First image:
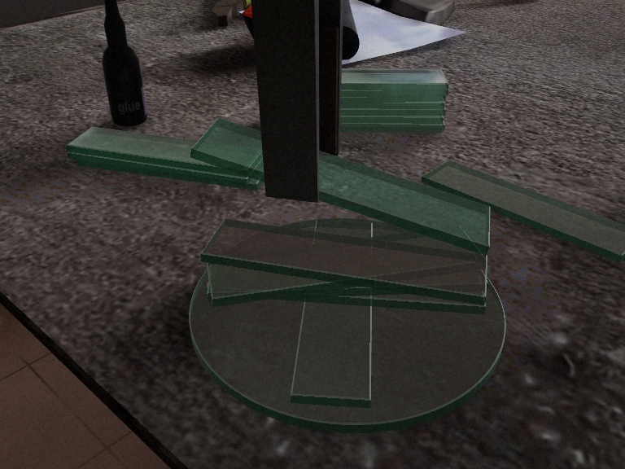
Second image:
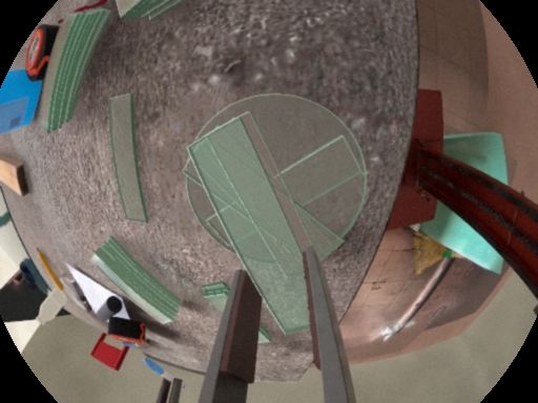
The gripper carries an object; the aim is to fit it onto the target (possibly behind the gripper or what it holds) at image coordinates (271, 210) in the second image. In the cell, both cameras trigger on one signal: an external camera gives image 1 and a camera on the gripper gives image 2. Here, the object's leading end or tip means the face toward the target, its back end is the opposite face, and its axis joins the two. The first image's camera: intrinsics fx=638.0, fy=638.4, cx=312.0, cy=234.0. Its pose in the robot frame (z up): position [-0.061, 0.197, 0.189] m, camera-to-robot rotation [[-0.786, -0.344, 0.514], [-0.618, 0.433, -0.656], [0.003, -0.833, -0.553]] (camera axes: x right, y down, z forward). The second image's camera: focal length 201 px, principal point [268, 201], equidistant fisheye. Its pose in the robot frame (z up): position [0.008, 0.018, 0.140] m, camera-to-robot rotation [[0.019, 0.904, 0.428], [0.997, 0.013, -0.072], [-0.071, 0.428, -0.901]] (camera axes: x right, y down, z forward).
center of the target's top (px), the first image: [345, 253]
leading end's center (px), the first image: [343, 187]
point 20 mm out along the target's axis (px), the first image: [346, 214]
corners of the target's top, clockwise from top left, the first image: [225, 218], [488, 253], [487, 295], [201, 254]
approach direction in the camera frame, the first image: [0.00, 0.83, 0.55]
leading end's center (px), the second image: [266, 245]
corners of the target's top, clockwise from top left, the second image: [203, 135], [248, 110], [322, 267], [286, 278]
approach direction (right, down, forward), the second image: [0.07, -0.43, 0.90]
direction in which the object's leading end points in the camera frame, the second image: [0.15, -0.22, 0.96]
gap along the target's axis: 32.2 mm
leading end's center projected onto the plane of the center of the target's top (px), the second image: [270, 214]
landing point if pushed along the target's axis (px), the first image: [340, 251]
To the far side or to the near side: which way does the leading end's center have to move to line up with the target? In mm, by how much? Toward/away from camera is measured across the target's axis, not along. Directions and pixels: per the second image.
2.4 mm to the near side
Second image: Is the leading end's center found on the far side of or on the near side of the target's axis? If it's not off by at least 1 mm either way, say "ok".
far side
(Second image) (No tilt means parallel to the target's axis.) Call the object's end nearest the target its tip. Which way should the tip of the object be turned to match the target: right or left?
Left
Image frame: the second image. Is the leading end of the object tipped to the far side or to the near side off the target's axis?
far side
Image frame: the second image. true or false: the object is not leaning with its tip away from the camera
false
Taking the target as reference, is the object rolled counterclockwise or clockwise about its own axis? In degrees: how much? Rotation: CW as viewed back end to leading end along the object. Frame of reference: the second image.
0°
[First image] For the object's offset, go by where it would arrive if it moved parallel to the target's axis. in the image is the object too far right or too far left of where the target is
too far left
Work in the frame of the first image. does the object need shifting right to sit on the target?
yes
